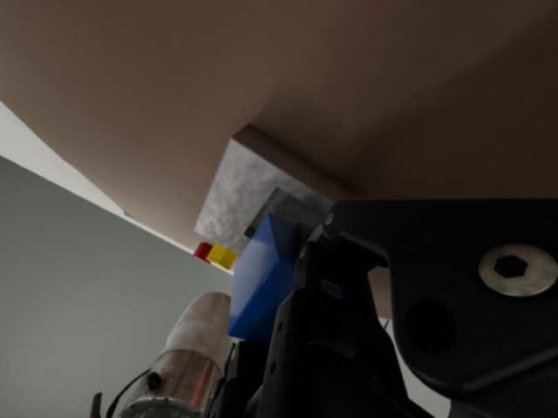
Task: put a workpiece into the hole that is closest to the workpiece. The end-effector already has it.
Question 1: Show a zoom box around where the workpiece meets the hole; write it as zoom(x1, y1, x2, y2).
zoom(220, 140, 410, 330)
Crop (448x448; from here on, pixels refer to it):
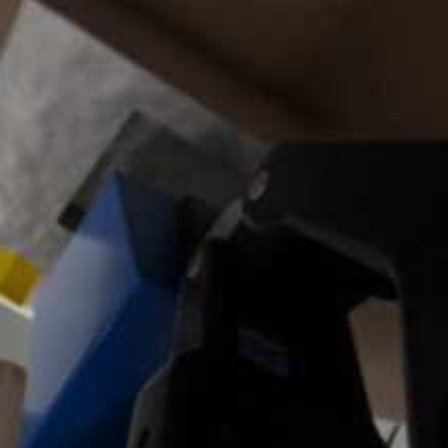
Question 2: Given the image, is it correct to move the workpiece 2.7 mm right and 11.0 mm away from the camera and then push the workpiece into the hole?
Not yet. That move goes the wrong way. Tilt the workpiece's tail end 16 degrees left and 16 degrees away from the camera, pivoting on its leading end. Shift the workpiece 2.7 mm right and 11.0 mm towards the camera. Then guide it straight in.
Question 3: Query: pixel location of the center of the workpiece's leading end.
(144, 268)
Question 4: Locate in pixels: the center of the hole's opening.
(165, 214)
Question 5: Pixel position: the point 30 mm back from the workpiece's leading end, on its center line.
(164, 341)
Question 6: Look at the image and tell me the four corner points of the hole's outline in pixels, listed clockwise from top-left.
(134, 107), (293, 205), (188, 295), (54, 222)
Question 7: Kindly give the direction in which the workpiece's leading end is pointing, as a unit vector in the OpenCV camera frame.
[-0.14, -0.37, 0.92]
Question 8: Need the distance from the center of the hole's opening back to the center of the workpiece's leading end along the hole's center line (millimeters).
13.1 mm
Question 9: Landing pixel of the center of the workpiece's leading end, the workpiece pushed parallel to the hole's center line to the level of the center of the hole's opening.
(151, 237)
